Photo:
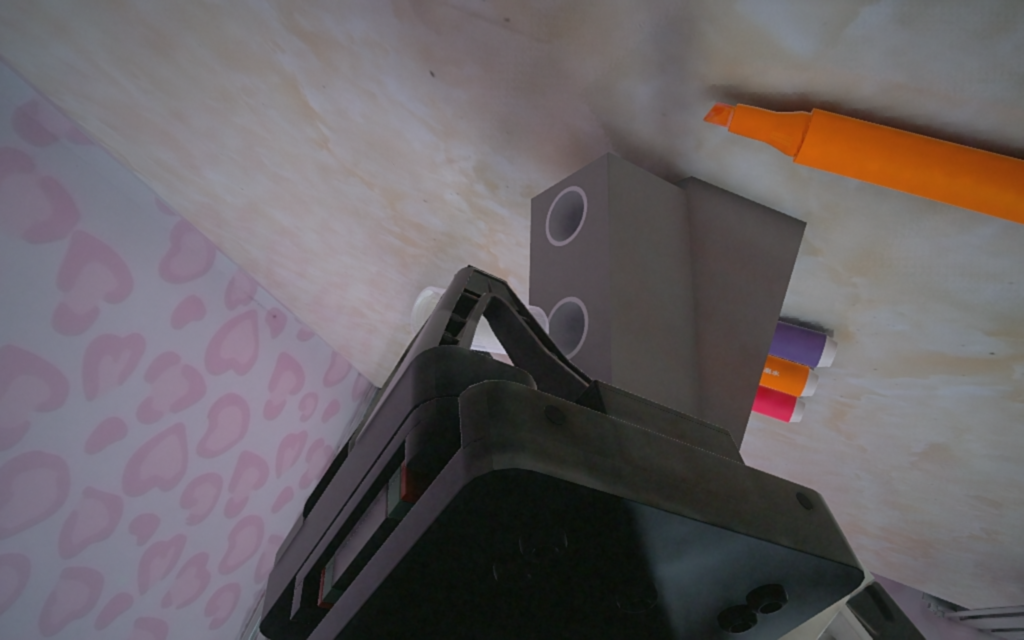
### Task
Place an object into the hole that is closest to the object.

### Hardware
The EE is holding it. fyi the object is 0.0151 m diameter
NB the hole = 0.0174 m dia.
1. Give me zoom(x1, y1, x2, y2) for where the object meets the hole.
zoom(410, 190, 680, 460)
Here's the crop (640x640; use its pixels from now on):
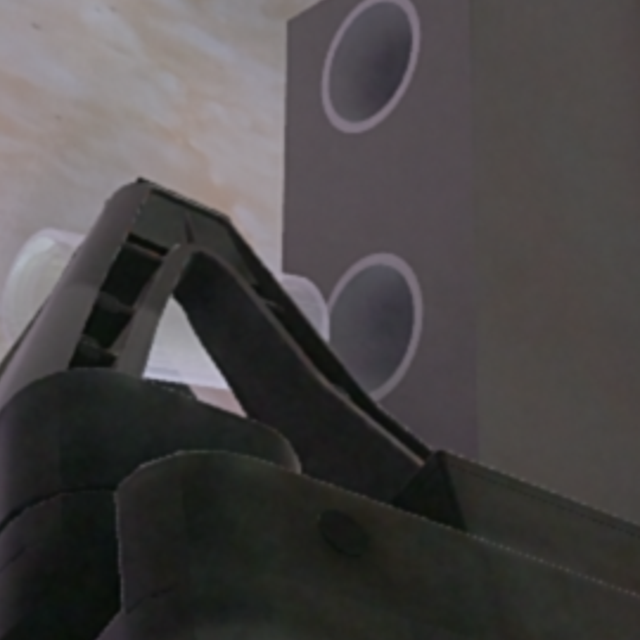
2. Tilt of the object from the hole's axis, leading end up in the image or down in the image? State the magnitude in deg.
Up, 4°
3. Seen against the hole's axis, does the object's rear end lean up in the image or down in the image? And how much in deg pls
Down, 4°
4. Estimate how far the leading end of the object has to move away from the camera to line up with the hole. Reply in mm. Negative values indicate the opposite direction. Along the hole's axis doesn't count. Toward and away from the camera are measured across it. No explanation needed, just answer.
2.4
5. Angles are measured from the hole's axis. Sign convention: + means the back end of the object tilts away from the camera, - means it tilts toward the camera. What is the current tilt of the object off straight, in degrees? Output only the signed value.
-4
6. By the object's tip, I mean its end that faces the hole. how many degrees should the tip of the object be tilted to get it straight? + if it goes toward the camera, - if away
+4°
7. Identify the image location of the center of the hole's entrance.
(368, 329)
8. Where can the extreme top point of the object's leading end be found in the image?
(301, 276)
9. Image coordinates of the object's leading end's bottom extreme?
(276, 396)
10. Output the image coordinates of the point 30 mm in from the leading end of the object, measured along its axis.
(85, 303)
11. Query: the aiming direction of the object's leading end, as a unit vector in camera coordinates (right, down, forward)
[0.78, 0.13, 0.62]
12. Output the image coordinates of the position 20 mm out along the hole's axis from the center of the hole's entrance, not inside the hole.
(246, 294)
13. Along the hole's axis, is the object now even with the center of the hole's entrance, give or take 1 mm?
No
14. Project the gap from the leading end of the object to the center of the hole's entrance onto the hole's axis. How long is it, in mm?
13.8 mm
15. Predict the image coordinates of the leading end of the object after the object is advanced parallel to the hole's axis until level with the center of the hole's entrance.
(372, 359)
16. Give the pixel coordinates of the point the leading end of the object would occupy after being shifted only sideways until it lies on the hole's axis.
(285, 305)
